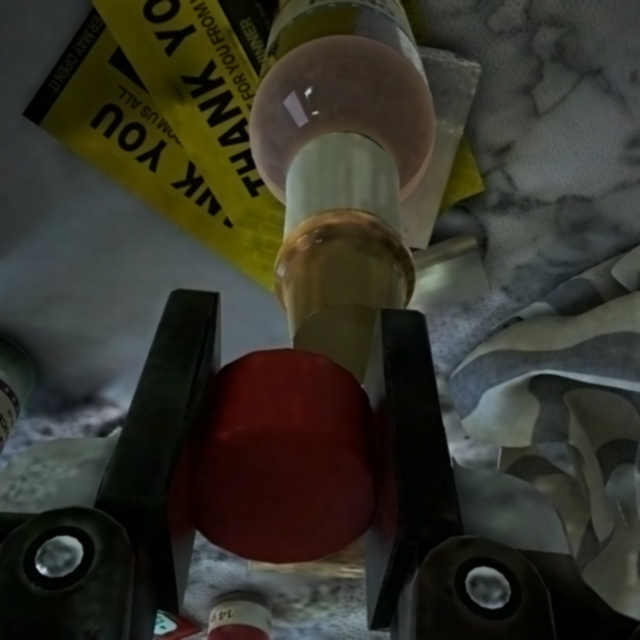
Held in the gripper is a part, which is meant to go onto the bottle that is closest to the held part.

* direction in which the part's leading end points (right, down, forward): [0.01, -0.55, 0.83]
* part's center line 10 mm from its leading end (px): (281, 472)
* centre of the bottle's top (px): (346, 348)
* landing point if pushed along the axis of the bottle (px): (292, 317)

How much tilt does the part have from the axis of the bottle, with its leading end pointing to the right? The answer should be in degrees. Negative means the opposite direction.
0
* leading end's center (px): (285, 418)
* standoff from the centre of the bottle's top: 22.1 mm

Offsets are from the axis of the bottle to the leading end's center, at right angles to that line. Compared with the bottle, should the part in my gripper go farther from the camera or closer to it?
It should go farther from the camera.

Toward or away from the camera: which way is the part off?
Toward the camera
